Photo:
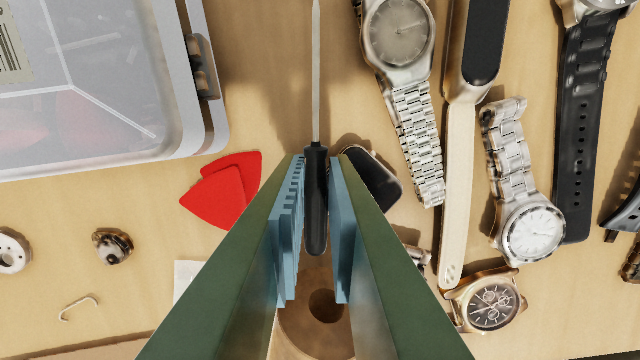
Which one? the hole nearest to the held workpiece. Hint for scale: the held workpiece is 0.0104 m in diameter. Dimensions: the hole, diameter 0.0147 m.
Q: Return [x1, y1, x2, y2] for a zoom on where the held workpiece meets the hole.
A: [200, 130, 430, 360]
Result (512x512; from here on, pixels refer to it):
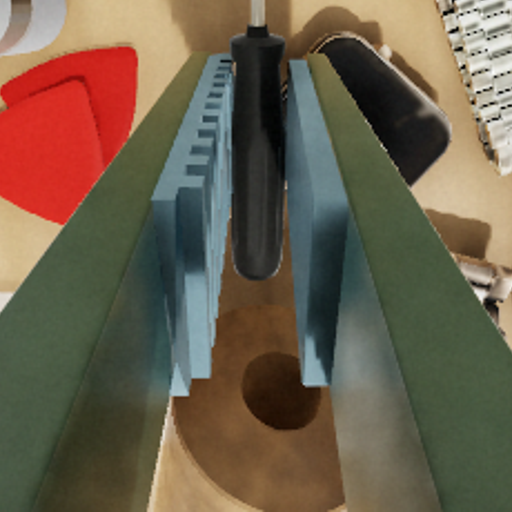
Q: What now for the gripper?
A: Tilt the held workpiece's rear end 10° right and 2° away from the camera, pivoting on its leading end. Move the held workpiece 9.9 mm right and 15.4 mm towards the camera. Then guide it straight in.
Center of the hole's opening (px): x=281, y=388
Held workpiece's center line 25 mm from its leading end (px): x=257, y=160
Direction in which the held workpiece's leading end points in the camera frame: [-0.01, 0.92, 0.39]
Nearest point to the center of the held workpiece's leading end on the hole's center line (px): x=293, y=343
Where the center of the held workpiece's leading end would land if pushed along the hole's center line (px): x=248, y=309
